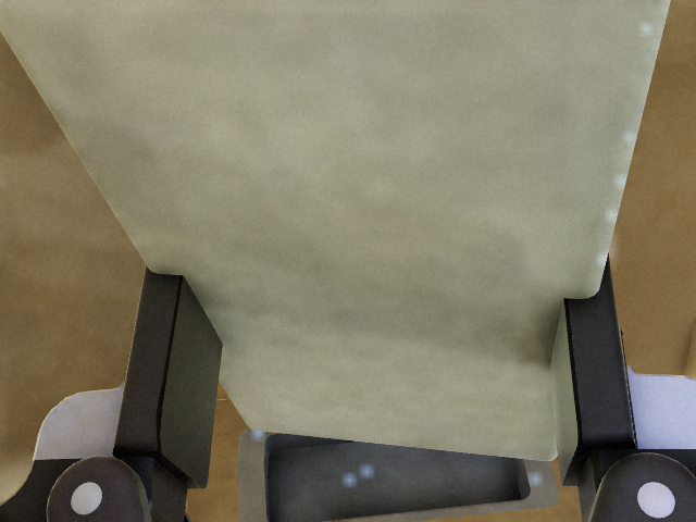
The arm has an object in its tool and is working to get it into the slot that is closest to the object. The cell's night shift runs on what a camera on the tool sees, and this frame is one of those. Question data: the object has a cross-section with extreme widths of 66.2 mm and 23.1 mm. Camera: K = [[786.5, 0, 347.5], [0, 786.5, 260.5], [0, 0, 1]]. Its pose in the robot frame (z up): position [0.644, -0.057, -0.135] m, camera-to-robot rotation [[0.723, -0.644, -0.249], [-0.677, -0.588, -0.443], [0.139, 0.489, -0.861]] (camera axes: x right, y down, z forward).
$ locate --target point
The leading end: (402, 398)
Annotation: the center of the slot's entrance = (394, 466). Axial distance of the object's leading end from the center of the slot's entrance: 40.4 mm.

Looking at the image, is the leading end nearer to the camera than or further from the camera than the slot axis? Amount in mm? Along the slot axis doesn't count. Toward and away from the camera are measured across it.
0 mm

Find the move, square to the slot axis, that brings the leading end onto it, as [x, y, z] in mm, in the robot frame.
[0.2, -0.3, 0.3]

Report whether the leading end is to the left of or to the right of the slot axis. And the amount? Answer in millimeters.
0 mm

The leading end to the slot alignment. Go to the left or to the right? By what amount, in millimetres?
0 mm

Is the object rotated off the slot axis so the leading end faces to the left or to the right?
Right

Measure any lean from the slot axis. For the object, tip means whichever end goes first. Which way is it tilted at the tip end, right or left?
right

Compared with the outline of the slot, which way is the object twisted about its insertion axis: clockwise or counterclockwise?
It's twisted clockwise.

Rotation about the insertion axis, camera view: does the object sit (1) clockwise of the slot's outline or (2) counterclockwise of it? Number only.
1

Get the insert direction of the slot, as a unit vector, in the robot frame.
[-0.58, -0.70, -0.43]

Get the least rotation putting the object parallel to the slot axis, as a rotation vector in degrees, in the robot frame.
[2, 2, -7]

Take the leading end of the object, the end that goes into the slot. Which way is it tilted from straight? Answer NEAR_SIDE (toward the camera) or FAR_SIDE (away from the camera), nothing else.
FAR_SIDE

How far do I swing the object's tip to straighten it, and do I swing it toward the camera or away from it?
2°, toward the camera
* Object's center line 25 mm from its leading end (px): (392, 344)
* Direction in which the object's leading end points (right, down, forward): [0.13, 0.55, 0.82]
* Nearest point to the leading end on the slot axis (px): (404, 399)
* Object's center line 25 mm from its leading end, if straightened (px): (410, 342)
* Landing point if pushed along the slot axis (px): (393, 465)
